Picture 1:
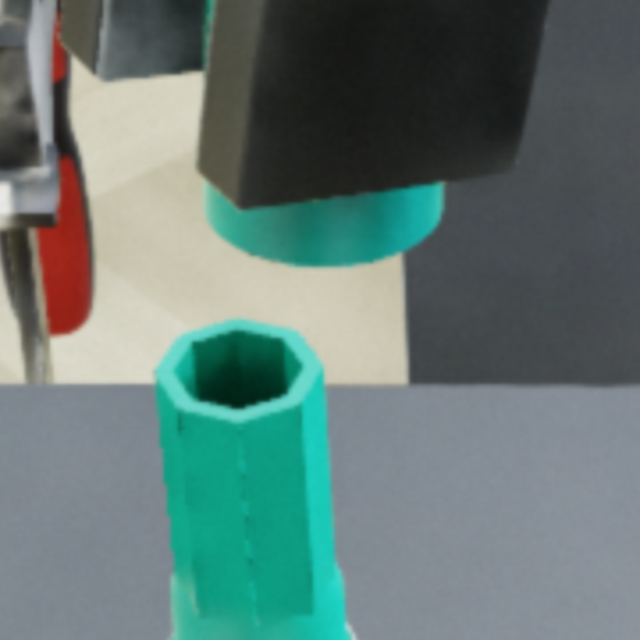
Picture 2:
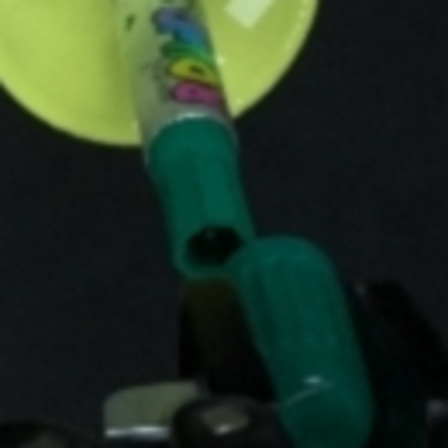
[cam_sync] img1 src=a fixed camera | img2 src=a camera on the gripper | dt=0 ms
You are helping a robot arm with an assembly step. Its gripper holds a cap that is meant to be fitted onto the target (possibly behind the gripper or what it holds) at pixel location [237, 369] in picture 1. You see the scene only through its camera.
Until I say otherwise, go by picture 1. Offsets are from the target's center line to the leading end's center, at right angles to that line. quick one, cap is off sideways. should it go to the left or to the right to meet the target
to the left
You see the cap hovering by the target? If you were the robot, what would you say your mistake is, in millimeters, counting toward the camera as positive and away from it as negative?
+3 mm
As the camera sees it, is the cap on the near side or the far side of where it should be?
the near side
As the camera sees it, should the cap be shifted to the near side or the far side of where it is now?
the far side
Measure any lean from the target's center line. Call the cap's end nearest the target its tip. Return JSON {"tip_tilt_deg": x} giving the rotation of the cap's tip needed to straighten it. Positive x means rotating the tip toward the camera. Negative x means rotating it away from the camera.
{"tip_tilt_deg": -3}
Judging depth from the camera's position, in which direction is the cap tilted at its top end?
Away from the camera's position
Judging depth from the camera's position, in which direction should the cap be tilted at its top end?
Toward the camera's position
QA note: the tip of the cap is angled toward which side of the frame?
Left
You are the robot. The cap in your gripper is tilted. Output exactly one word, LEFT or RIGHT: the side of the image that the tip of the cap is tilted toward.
LEFT
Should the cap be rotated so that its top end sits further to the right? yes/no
no
